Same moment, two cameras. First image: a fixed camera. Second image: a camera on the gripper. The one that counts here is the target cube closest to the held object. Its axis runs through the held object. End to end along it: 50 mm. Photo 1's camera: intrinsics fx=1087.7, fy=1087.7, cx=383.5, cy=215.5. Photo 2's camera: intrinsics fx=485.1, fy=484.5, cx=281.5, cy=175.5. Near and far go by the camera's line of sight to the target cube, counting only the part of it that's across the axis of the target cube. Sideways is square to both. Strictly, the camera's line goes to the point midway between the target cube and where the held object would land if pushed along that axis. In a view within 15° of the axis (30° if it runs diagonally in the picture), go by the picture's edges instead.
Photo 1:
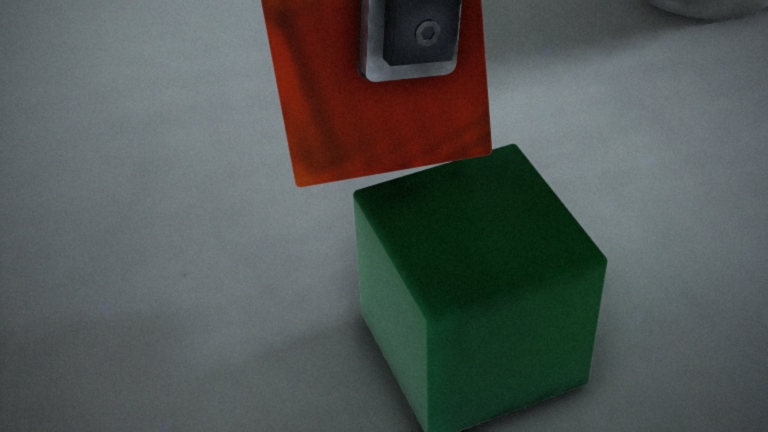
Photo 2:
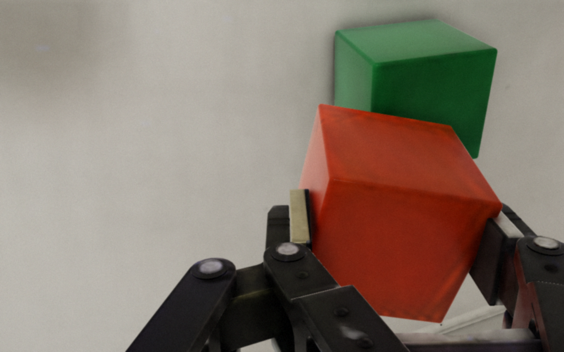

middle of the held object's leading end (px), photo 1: (381, 127)
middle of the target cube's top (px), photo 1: (475, 222)
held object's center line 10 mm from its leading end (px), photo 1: (377, 93)
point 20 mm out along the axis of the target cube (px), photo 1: (477, 163)
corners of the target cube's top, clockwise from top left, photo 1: (350, 188), (515, 139), (611, 259), (428, 321)
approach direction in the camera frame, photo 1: [0.03, 0.72, 0.69]
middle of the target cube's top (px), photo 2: (431, 116)
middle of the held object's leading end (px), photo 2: (367, 171)
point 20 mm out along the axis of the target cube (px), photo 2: (456, 138)
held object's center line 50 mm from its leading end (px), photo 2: (392, 259)
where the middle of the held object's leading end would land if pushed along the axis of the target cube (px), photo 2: (356, 155)
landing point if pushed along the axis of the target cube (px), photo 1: (383, 164)

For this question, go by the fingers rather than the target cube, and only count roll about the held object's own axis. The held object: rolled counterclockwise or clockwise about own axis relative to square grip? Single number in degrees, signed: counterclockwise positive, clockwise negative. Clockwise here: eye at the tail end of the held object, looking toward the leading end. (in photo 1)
-12

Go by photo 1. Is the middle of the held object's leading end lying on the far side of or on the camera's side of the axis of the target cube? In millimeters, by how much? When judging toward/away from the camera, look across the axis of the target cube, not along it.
far side, 23.2 mm

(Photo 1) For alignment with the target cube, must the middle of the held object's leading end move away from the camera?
no

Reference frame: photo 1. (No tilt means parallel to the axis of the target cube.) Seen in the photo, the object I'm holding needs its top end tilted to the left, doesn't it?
No

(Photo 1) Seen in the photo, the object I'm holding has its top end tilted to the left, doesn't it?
Yes

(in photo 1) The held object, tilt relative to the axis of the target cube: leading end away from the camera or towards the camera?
towards

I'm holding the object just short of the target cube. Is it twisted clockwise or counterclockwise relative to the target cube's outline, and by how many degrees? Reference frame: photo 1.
Clockwise, 13 degrees.

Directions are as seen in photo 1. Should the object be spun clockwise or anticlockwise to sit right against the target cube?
anticlockwise

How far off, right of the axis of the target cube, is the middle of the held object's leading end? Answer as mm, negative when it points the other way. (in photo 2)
-32.2

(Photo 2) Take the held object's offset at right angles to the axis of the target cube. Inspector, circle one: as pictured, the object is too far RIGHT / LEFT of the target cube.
Left
